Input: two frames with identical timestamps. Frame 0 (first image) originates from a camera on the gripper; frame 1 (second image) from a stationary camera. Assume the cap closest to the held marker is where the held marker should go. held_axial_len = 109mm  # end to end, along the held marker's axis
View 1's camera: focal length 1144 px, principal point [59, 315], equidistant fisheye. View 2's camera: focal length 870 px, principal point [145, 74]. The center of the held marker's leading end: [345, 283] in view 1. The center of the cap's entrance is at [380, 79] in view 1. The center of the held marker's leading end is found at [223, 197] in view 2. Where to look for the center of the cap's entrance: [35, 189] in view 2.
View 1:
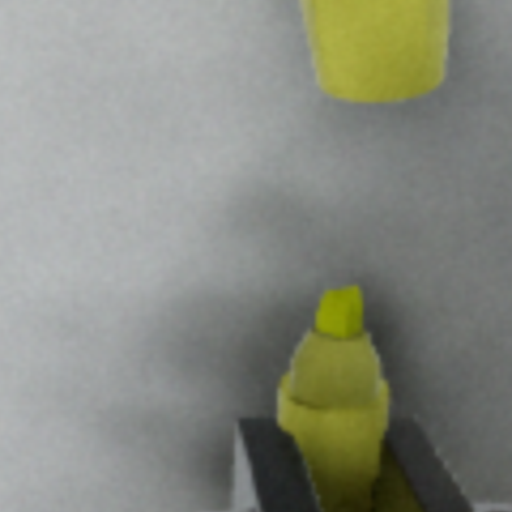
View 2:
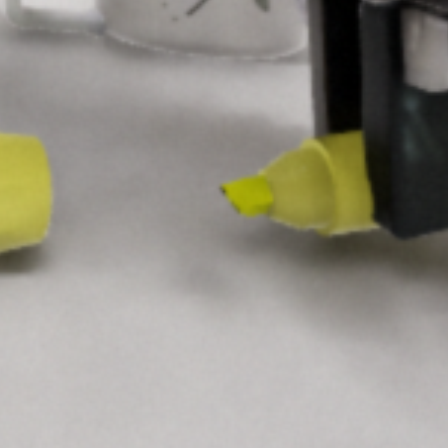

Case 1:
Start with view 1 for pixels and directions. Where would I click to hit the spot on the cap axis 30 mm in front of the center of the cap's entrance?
[392, 284]

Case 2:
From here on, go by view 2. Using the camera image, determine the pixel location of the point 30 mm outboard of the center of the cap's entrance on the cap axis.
[209, 178]

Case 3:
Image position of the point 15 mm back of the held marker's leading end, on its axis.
[310, 184]

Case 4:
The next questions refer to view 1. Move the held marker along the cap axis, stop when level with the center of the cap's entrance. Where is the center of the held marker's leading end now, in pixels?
[329, 84]

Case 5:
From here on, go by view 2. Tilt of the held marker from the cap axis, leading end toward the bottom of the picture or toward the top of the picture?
down

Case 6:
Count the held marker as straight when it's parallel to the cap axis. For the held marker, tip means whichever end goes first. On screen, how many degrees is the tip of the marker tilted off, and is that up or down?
4.2°, down

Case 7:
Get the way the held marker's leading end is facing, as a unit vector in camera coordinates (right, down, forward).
[-0.96, 0.11, -0.24]

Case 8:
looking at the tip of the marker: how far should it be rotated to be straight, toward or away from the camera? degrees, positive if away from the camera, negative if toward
-11.0°

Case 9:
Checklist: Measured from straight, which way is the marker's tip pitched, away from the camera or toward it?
The tip is pitched 11.0° away from the camera.

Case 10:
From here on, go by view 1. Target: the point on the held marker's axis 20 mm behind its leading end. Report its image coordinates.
[335, 413]

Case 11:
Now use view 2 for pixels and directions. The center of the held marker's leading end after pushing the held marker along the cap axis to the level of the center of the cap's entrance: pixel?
[48, 210]

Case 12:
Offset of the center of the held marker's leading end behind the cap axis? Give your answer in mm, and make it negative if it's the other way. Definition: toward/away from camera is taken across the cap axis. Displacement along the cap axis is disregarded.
-5.8

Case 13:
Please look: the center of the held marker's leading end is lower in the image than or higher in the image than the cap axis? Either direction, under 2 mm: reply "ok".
lower

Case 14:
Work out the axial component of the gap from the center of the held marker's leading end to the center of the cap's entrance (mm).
29.1

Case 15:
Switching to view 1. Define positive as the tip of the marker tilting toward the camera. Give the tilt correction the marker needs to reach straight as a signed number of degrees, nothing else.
9.8

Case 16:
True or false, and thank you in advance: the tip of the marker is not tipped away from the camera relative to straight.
False
